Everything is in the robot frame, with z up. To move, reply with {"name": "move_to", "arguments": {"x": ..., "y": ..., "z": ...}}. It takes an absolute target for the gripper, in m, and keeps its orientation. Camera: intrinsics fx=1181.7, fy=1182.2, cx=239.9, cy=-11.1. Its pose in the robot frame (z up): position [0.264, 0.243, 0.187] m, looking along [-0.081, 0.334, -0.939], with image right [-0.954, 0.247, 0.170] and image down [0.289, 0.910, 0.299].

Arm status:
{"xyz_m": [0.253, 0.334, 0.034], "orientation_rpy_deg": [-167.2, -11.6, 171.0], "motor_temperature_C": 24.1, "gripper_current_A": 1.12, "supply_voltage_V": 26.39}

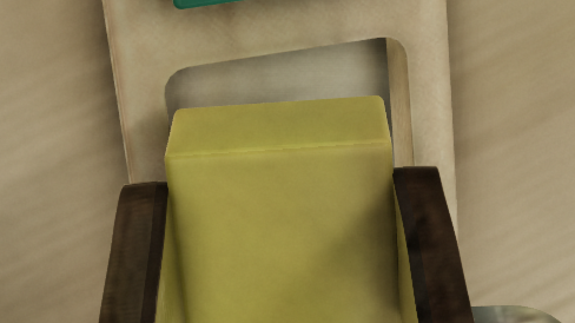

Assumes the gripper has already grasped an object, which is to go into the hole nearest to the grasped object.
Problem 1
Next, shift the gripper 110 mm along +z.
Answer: {"name": "move_to", "arguments": {"x": 0.253, "y": 0.334, "z": 0.144}}

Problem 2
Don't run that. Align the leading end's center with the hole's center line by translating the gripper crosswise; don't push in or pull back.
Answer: {"name": "move_to", "arguments": {"x": 0.249, "y": 0.335, "z": 0.034}}
